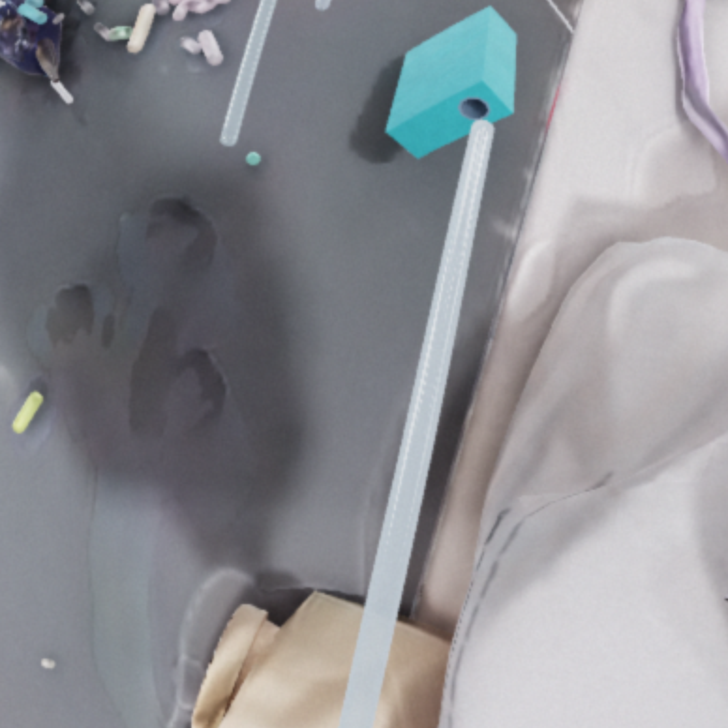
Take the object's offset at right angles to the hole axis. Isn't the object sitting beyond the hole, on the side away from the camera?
Yes

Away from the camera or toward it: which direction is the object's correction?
Toward the camera.

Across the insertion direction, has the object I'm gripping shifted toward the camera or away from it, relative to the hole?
It has shifted away from the camera.

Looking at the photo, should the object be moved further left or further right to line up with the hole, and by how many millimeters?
Further left, 3 mm

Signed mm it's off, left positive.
-3 mm

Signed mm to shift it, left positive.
3 mm

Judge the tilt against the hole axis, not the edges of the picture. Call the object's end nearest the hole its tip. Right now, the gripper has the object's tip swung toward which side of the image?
Right
